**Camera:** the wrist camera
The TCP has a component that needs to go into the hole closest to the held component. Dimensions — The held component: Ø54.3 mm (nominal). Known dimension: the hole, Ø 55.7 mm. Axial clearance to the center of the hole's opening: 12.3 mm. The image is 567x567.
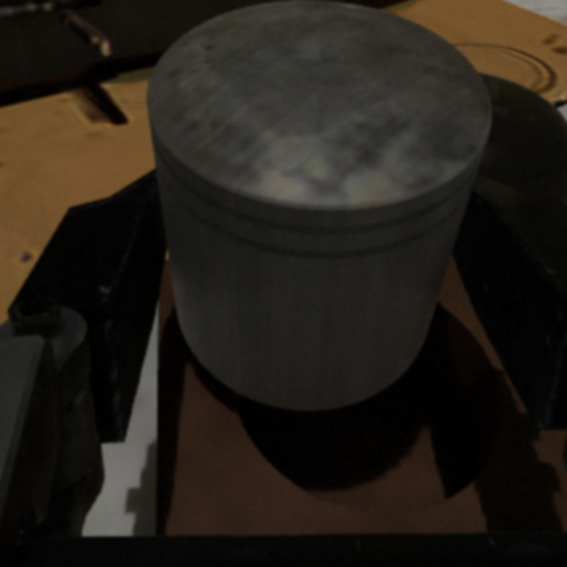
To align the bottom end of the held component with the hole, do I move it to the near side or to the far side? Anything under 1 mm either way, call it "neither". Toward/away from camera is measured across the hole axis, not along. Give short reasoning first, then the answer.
Leading end at (302, 286), hole at (364, 372)
Gap along the axis ≈ 12.3 mm
Pushed straight in, it lands at (299, 325)
Its miss has a component of 36.0 px to the far side
Scale that way ≈ 3.78 px/mm
Offset = 36.0 / 3.78 = 9.5 mm
So: Near side
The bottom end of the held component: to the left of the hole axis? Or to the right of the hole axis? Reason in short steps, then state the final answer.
Leading end at (302, 286), hole at (364, 372)
Gap along the axis ≈ 12.3 mm
Pushed straight in, it lands at (299, 325)
Its miss has a component of 70.6 px left
Scale that way ≈ 4.66 px/mm
Offset = 70.6 / 4.66 = 15.2 mm
So: Left
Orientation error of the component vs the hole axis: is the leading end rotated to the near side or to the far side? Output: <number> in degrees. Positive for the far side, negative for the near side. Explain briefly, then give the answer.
If it were straight, the component would be seen about 44° from end-on
It's seen about 36° from end-on
Its back end leans 44 - 36 = 8° to the near side, so its leading end points to the far side
So: 8
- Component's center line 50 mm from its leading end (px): (316, 101)
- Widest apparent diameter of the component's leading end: 255 px
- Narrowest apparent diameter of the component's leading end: 214 px
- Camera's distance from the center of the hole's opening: 14.2 cm
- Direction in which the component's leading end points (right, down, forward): [-0.01, 0.77, 0.64]
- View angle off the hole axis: 38°
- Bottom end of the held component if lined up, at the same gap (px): (371, 333)
